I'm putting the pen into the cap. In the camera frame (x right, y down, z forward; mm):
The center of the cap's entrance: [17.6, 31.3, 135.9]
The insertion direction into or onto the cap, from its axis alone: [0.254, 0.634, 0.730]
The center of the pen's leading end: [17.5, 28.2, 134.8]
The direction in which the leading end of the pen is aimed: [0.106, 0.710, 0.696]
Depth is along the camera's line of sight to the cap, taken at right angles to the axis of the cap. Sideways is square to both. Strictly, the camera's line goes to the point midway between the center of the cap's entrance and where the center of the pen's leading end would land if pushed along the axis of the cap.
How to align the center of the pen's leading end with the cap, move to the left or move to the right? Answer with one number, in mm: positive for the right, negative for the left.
-0.9
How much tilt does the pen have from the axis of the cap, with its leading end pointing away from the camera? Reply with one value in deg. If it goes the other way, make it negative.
-3
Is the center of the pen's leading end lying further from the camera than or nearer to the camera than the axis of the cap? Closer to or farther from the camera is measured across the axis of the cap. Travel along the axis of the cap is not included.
further
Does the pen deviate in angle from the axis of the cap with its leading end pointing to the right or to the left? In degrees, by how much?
left, 9°
